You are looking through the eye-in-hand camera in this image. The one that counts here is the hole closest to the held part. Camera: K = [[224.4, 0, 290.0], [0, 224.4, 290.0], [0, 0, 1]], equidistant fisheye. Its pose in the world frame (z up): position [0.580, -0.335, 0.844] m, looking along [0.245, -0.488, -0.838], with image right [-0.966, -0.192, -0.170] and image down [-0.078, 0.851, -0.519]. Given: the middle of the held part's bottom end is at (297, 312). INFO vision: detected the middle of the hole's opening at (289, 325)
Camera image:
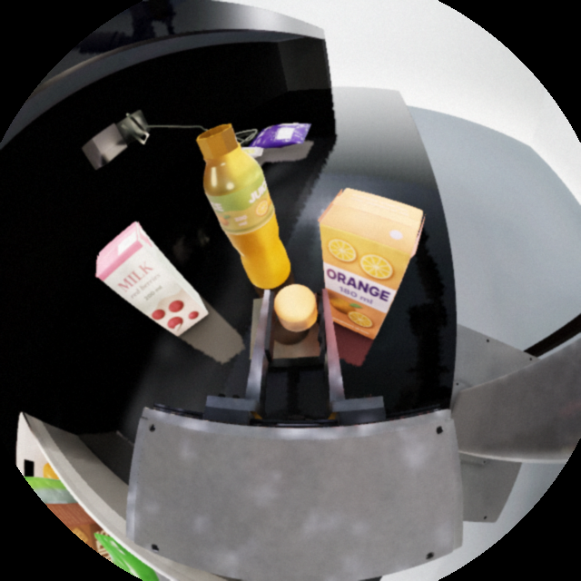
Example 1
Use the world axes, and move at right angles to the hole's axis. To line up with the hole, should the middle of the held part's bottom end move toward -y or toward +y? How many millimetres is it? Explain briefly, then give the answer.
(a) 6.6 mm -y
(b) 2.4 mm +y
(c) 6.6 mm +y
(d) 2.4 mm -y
Move to the right ≈ -9.8 mm, along [-0.87, -0.50, 0.00]
Move further from the camera ≈ -1.9 mm, along [0.50, -0.87, 0.00]
y: -9.8 × -0.5 + -1.9 × -0.87 = 6.6 mm
Final answer: c

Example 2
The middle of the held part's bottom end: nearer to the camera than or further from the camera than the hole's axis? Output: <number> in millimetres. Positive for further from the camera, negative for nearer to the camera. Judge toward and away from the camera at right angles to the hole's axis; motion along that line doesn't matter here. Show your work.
Lower end at (297, 312), hole at (289, 325)
Gap along the axis ≈ 12.5 mm
Pushed straight in, it lands at (299, 319)
Its miss has a component of 2.1 px further from the camera
Scale that way ≈ 1.1 px/mm
Offset = 2.1 / 1.1 = 1.9 mm
Final answer: 1.9

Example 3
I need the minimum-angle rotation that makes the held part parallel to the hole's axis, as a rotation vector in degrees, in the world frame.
[3, 1, 0]

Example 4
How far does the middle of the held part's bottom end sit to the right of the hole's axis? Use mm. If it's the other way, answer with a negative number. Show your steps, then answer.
Lower end at (297, 312), hole at (289, 325)
Gap along the axis ≈ 12.5 mm
Pushed straight in, it lands at (299, 319)
Its miss has a component of 11.9 px to the right
Scale that way ≈ 1.22 px/mm
Offset = 11.9 / 1.22 = 9.8 mm
Final answer: 9.8

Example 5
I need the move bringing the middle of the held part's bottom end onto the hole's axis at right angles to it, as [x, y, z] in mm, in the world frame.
[7.5, 6.5, 0.0]

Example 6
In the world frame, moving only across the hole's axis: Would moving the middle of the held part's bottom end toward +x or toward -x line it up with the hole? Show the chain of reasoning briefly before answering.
Move to the right ≈ -9.8 mm, along [-0.87, -0.50, 0.00]
Move further from the camera ≈ -1.9 mm, along [0.50, -0.87, 0.00]
x: -9.8 × -0.87 + -1.9 × 0.5 = 7.6 mm
Final answer: +x

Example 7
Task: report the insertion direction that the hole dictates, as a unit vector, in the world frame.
[0.00, 0.00, -1.00]

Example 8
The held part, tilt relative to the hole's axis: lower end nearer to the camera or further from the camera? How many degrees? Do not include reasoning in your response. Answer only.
Further, 3°

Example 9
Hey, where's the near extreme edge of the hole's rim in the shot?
(296, 343)

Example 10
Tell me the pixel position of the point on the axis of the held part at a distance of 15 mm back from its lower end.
(295, 304)

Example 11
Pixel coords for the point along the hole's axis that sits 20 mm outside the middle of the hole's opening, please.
(284, 315)

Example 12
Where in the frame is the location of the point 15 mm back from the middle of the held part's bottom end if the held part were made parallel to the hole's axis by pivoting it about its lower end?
(294, 303)

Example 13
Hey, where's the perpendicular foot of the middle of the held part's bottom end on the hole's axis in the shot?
(286, 319)
